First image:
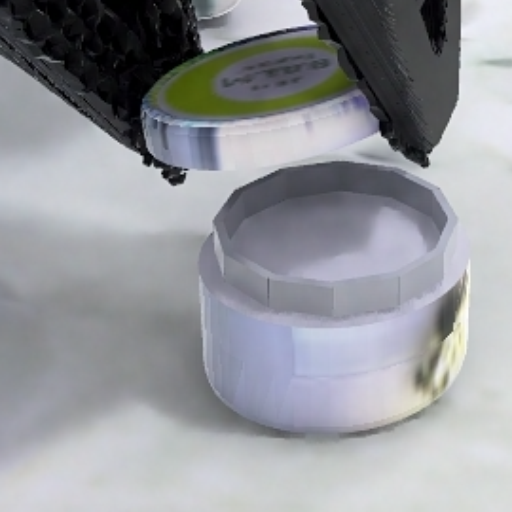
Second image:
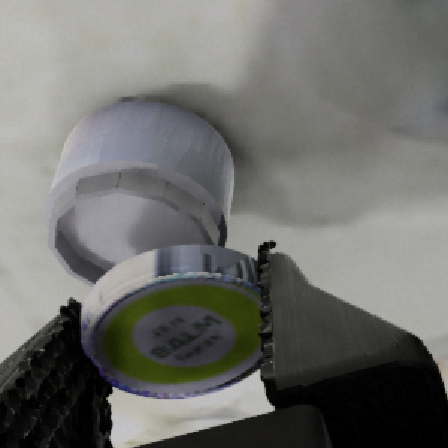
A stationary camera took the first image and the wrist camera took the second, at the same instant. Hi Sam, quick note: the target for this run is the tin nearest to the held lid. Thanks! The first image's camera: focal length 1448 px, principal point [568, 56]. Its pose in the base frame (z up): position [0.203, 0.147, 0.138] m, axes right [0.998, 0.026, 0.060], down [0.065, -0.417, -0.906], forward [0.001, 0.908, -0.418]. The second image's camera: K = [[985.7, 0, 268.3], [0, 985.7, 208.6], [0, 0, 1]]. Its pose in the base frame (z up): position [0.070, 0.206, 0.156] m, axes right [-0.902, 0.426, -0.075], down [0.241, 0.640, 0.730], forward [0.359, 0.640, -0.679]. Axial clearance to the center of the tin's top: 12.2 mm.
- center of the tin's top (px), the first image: [336, 218]
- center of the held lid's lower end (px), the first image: [289, 111]
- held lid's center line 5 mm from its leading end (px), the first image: [283, 80]
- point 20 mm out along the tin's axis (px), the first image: [335, 97]
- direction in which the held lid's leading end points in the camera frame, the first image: [0.14, 0.93, 0.35]
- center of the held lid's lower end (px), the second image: [182, 314]
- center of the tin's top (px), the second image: [131, 248]
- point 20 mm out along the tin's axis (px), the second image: [114, 326]
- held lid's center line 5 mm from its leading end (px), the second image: [184, 333]
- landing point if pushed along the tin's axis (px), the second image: [190, 267]
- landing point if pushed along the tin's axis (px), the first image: [291, 182]

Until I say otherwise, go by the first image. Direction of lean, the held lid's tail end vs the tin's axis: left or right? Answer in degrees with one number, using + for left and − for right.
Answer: 10

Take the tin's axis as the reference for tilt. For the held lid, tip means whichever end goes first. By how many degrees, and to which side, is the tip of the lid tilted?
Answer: 10° to the right

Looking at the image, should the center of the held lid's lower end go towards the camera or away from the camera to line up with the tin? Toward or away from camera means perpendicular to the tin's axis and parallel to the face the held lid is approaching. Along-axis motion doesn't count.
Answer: towards

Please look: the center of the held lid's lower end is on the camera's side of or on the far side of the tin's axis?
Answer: far side

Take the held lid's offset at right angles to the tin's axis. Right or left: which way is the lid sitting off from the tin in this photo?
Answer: left

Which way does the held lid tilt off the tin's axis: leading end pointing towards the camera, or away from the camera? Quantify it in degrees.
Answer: 6° towards

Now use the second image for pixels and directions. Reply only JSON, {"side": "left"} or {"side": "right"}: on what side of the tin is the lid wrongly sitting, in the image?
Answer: {"side": "right"}
